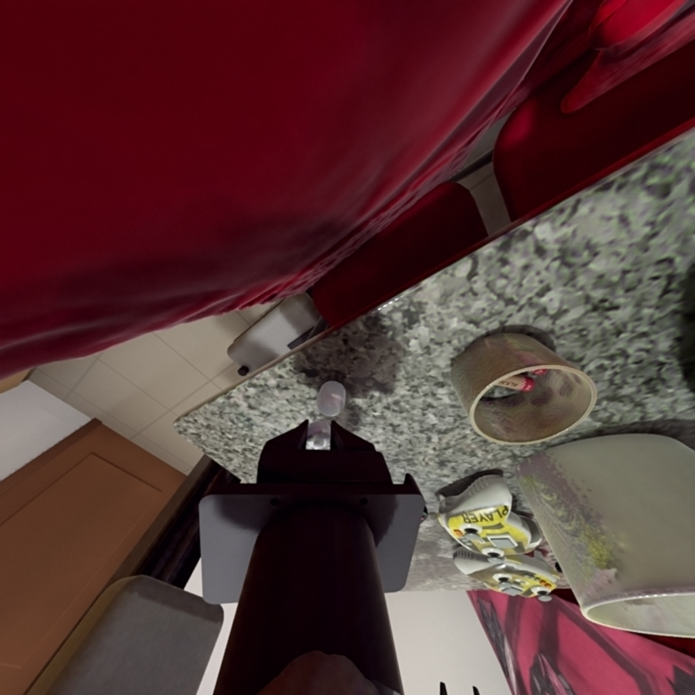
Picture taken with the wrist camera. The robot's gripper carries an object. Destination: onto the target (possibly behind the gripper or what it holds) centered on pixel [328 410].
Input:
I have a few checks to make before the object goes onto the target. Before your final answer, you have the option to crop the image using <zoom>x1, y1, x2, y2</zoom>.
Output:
<zoom>270, 380, 370, 480</zoom>
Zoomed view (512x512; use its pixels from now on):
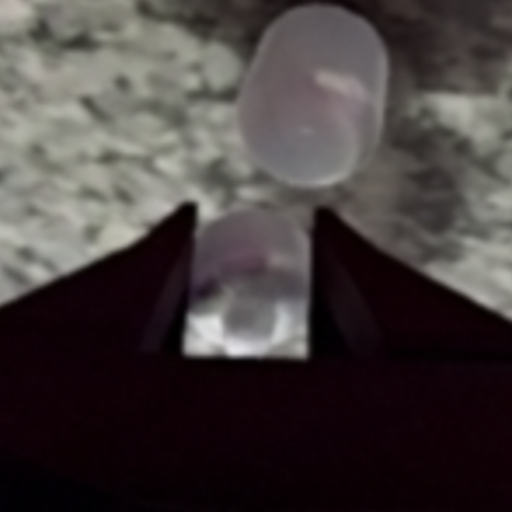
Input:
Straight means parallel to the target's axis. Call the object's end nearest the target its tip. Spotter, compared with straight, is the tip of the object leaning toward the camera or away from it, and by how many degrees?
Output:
Away from the camera, 8°
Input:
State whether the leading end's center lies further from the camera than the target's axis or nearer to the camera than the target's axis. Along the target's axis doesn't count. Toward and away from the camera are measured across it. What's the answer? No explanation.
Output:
Further
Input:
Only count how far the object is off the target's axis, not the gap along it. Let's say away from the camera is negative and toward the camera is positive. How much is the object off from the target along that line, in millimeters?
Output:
-12.5 mm
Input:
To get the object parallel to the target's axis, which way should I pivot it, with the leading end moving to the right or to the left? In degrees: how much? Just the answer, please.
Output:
10° right
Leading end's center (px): (251, 251)
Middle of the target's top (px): (299, 157)
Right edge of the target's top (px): (341, 168)
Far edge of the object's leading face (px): (241, 295)
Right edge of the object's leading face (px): (311, 258)
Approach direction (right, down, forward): [0.11, -0.49, 0.86]
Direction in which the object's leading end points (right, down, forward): [-0.09, -0.42, 0.91]
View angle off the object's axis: 46°
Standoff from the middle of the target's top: 13.8 mm
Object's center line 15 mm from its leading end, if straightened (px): (232, 321)
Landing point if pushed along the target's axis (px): (267, 194)
